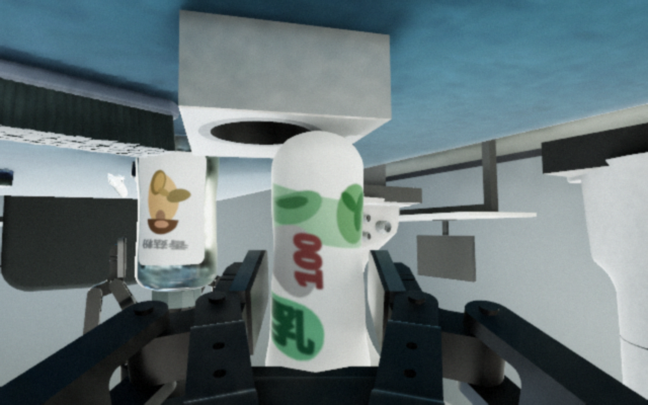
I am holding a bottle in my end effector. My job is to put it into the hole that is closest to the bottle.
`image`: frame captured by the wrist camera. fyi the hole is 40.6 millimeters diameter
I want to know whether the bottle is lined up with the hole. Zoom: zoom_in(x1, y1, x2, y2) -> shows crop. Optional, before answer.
zoom_in(120, 25, 500, 405)
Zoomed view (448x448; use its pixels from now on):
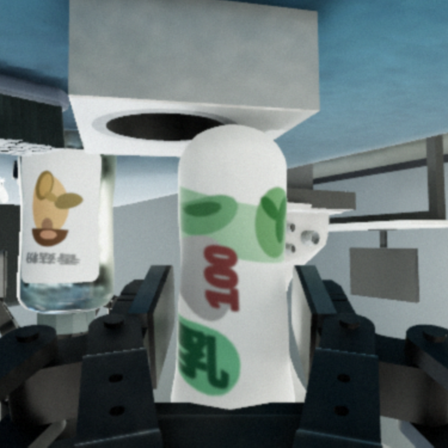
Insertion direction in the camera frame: [-0.01, -1.00, 0.07]
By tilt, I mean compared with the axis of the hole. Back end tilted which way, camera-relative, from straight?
Toward the camera.
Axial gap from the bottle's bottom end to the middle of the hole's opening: 2.8 mm
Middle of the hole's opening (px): [167, 128]
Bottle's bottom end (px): [232, 136]
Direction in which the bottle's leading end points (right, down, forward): [-0.01, -0.96, 0.29]
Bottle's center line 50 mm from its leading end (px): [232, 281]
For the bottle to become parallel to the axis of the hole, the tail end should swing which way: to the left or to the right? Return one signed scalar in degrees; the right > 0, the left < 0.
+1.4
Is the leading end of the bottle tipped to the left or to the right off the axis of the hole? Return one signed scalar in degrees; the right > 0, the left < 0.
+1.4
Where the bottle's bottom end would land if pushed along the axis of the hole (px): [232, 128]
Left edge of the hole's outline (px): [106, 128]
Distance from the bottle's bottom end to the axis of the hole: 22.4 mm
